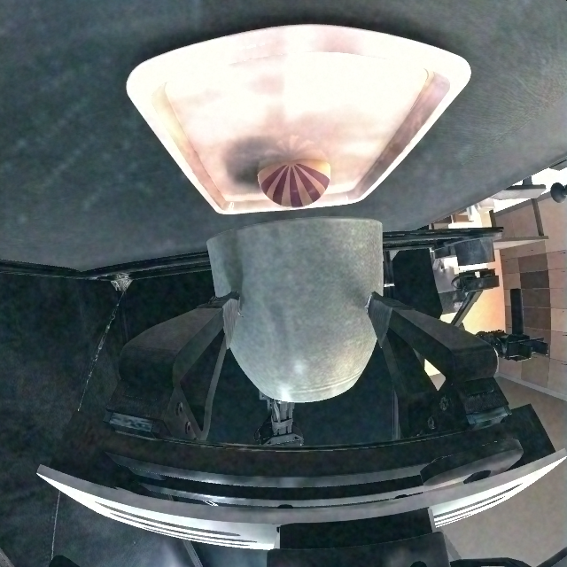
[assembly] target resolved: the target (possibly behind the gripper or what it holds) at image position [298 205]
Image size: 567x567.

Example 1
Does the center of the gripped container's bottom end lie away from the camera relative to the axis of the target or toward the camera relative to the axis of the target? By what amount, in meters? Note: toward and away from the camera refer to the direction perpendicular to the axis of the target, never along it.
Hard to tell from this view: somewhere between 0.012 m toward and 0.001 m toward. I'd look again from closer, or from another side.
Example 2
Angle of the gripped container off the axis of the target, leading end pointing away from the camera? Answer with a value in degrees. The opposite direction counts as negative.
-5
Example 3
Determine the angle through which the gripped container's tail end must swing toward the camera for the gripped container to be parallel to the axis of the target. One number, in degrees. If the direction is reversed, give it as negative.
5
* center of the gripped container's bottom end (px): [295, 231]
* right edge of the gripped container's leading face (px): [379, 225]
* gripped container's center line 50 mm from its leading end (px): [301, 301]
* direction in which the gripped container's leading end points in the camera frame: [-0.09, -0.99, -0.06]
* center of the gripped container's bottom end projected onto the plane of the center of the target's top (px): [291, 203]
